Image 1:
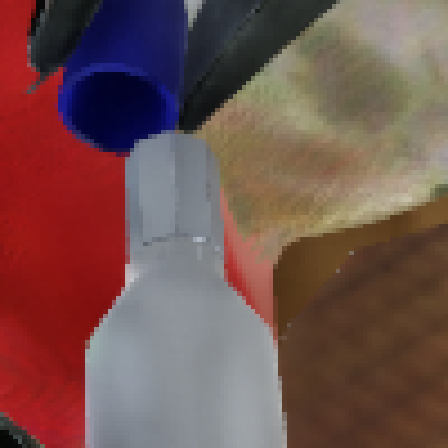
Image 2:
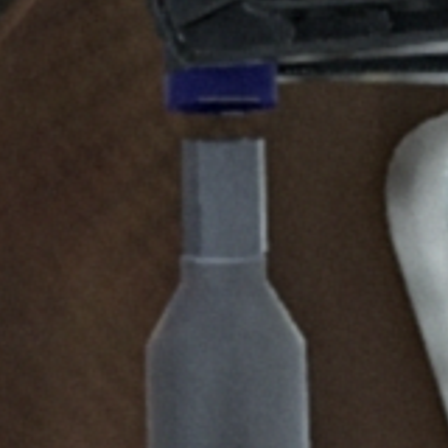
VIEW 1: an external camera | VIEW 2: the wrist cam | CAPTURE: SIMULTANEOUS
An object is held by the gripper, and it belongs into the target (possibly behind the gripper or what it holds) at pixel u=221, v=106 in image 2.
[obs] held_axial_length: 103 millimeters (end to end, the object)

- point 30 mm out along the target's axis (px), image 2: (226, 305)
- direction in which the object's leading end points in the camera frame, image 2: [-0.02, -0.99, 0.12]
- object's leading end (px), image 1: (171, 161)
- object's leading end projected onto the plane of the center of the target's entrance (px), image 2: (222, 114)
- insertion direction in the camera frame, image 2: [-0.02, -0.96, 0.28]
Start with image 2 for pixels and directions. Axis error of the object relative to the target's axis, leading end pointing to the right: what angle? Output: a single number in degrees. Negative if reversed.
0.0
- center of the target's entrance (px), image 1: (117, 110)
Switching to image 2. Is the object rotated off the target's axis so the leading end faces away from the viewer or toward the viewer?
toward
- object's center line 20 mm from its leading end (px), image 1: (178, 272)
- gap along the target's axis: 4.1 mm
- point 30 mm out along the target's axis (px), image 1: (93, 266)
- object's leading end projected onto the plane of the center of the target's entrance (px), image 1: (173, 142)
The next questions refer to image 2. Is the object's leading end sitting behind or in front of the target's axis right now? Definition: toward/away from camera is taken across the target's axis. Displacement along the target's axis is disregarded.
behind
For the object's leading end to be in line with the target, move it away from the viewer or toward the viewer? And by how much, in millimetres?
toward, 10.0 mm
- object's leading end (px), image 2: (222, 139)
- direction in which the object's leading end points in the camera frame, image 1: [-0.08, -0.88, 0.47]
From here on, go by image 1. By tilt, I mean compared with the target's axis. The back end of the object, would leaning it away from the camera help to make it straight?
No
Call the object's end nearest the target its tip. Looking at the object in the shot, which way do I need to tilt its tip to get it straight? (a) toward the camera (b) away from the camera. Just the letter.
b
